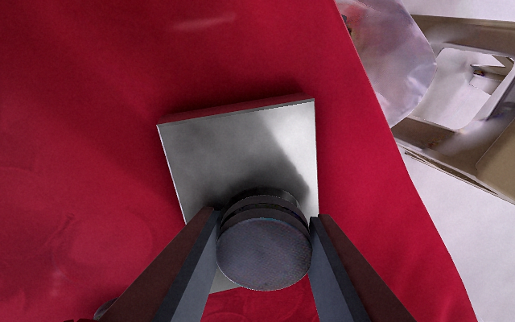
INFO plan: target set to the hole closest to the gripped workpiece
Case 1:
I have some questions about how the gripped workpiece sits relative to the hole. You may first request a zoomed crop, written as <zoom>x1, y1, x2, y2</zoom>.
<zoom>170, 140, 340, 310</zoom>
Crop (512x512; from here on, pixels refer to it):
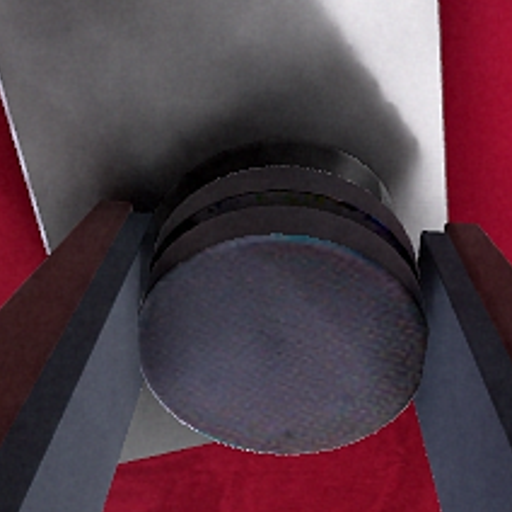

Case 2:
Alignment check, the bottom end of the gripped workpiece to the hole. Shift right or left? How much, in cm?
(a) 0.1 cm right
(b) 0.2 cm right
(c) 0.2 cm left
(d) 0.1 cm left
d

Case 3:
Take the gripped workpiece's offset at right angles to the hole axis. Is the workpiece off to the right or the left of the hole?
It's off to the right.

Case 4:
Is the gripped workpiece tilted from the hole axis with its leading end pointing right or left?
Right

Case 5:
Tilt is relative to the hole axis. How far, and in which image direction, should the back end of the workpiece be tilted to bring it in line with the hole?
12° to the right

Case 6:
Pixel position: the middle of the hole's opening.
[272, 253]

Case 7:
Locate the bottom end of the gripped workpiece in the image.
[283, 275]

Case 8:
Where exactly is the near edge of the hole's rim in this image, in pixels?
[241, 144]

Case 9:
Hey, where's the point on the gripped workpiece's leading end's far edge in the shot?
[310, 371]

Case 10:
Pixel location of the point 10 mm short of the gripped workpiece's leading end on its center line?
[281, 334]

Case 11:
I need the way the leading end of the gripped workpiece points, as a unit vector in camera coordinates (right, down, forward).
[0.05, -0.44, 0.89]

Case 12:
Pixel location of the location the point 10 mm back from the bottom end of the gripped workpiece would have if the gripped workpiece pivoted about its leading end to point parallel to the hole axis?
[299, 331]

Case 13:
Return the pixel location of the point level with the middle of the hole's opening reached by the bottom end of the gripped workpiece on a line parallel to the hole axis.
[275, 248]
